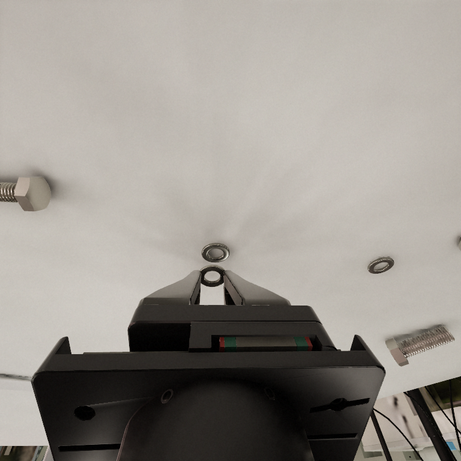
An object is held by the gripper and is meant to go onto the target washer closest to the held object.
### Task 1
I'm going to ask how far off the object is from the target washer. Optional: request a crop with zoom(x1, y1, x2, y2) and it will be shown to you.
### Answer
zoom(150, 210, 250, 310)
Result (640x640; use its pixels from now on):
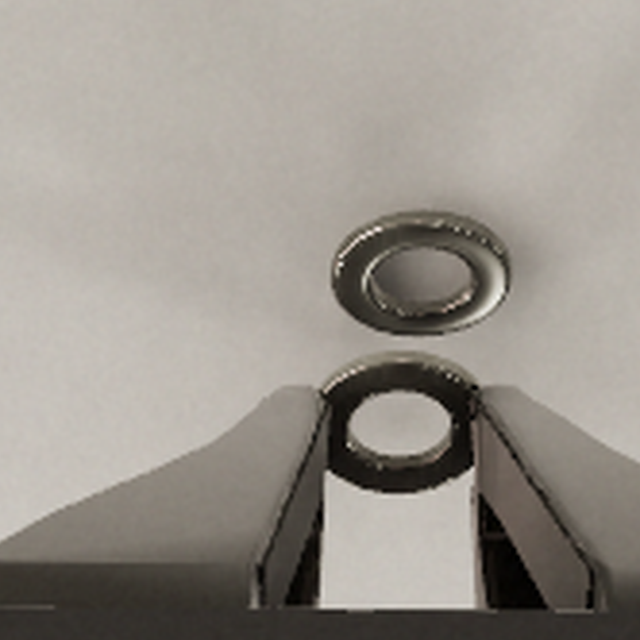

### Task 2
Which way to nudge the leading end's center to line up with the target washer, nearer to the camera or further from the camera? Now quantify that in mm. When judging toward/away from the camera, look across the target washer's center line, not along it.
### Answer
8.4 mm nearer

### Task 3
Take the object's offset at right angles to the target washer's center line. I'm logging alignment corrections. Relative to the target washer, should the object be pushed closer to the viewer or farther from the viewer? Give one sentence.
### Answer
It should be pushed closer to the viewer.

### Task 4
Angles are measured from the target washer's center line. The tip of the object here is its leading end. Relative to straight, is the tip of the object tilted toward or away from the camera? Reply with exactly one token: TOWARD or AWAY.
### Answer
AWAY

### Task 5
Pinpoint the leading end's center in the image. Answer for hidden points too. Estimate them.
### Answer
(400, 418)

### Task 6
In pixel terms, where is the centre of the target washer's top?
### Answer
(421, 283)

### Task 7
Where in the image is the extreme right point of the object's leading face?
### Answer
(492, 415)

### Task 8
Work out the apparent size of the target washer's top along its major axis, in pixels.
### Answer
183

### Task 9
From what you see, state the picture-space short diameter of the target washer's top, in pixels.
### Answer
117

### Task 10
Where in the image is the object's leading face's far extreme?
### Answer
(402, 483)

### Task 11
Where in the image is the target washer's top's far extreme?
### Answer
(423, 340)

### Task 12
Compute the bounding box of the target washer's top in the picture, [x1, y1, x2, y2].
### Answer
[330, 222, 512, 339]

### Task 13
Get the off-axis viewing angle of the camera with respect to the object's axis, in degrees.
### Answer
44

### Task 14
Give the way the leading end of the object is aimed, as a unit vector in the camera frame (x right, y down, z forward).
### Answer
[-0.06, -0.56, 0.82]

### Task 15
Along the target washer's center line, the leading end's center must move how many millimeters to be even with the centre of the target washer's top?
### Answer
11.5 mm

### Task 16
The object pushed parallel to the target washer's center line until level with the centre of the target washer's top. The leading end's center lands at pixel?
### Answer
(398, 332)
